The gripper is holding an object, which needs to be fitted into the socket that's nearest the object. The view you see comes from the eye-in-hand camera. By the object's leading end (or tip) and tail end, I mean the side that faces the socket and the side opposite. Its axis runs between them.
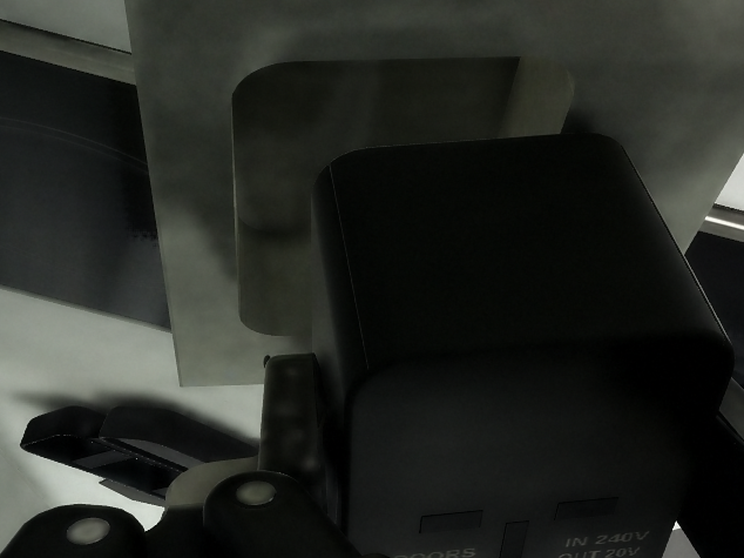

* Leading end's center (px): (454, 319)
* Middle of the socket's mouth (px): (383, 220)
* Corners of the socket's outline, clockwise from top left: (228, 62), (588, 55), (490, 329), (239, 337)
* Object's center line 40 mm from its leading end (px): (514, 528)
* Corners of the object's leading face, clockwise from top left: (309, 147), (638, 125), (561, 447), (312, 469)
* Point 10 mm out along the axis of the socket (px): (389, 271)
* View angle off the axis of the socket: 56 degrees
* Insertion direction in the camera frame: [-0.05, -0.82, 0.57]
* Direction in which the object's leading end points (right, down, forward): [-0.10, -0.65, 0.75]
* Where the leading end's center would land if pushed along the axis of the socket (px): (443, 252)
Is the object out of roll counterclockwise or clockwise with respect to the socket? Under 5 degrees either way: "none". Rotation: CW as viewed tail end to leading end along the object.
none
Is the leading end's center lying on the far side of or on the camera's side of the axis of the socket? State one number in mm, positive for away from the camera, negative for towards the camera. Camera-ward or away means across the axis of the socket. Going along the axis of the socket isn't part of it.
+12.2
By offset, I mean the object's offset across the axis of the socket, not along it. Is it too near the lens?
No
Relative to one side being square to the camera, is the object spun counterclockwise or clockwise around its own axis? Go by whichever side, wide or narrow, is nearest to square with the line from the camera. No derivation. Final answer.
Clockwise
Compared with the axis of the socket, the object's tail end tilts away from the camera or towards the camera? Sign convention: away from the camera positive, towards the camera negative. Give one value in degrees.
-14
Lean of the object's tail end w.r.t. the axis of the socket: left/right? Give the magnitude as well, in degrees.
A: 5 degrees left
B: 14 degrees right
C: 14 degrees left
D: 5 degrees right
D
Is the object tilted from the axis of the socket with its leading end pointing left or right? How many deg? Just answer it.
Left, 5 degrees
